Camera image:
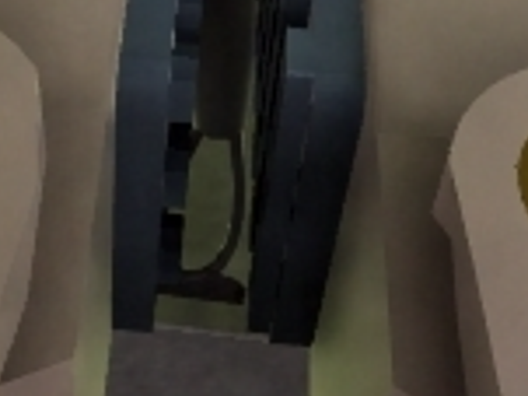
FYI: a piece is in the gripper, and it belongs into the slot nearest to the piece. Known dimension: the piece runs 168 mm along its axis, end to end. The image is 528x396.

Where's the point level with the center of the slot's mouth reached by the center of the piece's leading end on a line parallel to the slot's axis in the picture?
(186, 283)
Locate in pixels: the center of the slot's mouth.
(193, 284)
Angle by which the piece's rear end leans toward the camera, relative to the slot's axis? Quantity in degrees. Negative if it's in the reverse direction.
3
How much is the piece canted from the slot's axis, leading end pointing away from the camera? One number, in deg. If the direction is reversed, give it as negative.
3
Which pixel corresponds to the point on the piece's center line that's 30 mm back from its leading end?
(218, 76)
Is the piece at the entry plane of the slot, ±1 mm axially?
Yes
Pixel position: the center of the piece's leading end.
(186, 280)
